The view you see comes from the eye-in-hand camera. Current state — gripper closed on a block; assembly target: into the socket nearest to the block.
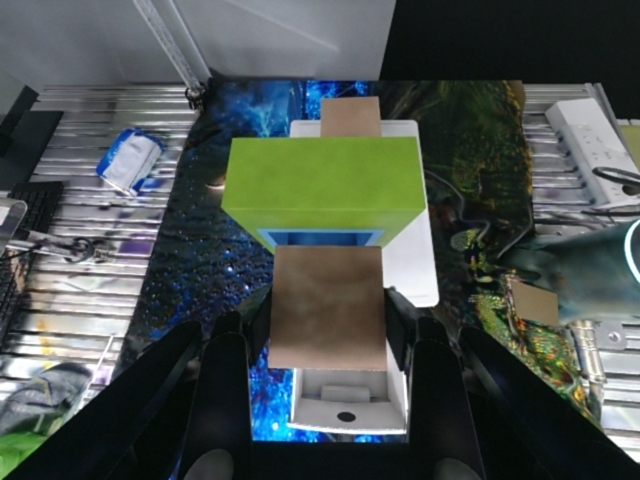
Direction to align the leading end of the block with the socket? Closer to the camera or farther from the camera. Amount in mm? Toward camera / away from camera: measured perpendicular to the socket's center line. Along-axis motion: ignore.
Hard to tell from this view: somewhere between 5.0 mm closer and 7.0 mm farther. I'd look again from closer, or from another side.
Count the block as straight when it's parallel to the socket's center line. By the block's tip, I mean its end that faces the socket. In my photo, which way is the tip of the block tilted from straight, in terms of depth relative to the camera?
Toward the camera
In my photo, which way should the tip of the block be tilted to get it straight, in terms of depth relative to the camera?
Away from the camera
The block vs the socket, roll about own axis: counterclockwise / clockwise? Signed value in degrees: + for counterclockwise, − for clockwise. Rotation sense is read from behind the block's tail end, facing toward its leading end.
0
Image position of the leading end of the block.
(327, 253)
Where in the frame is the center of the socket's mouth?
(321, 246)
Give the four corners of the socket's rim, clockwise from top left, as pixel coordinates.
(266, 232), (373, 232), (357, 256), (287, 255)
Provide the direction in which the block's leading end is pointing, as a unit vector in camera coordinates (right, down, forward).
[0.01, -0.98, 0.21]
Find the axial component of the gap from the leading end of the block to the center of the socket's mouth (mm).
5.4
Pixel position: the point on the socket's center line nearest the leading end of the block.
(321, 254)
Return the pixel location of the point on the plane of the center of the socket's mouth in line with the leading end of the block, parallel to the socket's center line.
(327, 245)
